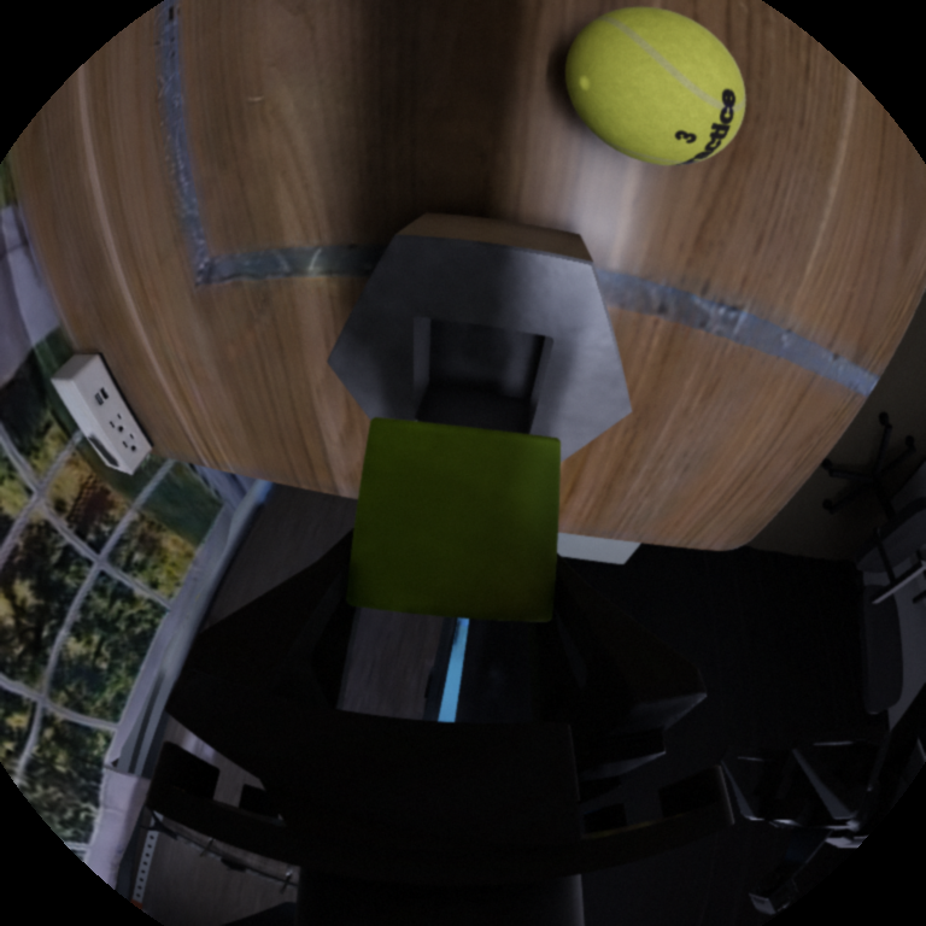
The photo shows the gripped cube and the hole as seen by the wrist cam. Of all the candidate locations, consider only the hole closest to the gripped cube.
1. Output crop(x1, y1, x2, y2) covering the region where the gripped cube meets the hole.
crop(240, 200, 690, 650)
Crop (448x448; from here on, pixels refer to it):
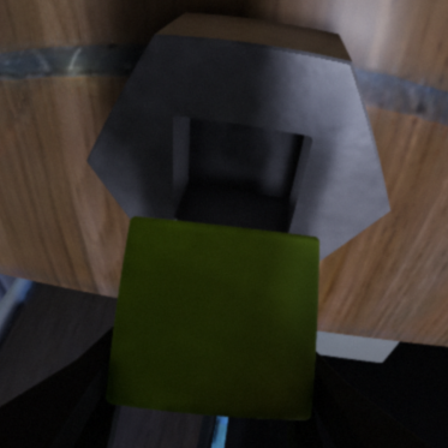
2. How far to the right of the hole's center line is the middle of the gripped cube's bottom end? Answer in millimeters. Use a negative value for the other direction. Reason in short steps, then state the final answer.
Leading end at (219, 251), hole at (235, 181)
Gap along the axis ≈ 45.2 mm
Pushed straight in, it lands at (236, 179)
Its miss has a component of 0.5 px to the right
Scale that way ≈ 2.24 px/mm
Offset = 0.5 / 2.24 = 0.2 mm
=> 0.2
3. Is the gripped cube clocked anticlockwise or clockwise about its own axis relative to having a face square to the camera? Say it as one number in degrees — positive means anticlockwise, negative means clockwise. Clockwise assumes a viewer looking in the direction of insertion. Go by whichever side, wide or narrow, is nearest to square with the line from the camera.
-3
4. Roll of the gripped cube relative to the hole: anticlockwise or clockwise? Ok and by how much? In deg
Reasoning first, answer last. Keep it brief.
Across its leading end, its midline runs from (141, 243) to (295, 260)
Matched to the hole, that would run from (142, 245) to (297, 258)
So it's rolled about 4° clockwise
=> Clockwise, 4°
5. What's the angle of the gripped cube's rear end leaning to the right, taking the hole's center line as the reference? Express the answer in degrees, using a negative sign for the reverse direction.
8
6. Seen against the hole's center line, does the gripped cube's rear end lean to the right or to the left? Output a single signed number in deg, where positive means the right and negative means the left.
8
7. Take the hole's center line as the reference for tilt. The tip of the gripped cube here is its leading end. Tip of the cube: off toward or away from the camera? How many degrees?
Toward, 26°
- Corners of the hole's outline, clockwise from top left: (172, 115), (313, 137), (287, 238), (173, 219)
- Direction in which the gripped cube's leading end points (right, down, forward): [0.09, -0.96, 0.26]
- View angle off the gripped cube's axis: 73°
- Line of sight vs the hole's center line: 36°
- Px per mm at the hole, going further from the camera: 1.8
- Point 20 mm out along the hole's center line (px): (229, 209)
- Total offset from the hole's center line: 1.0 mm
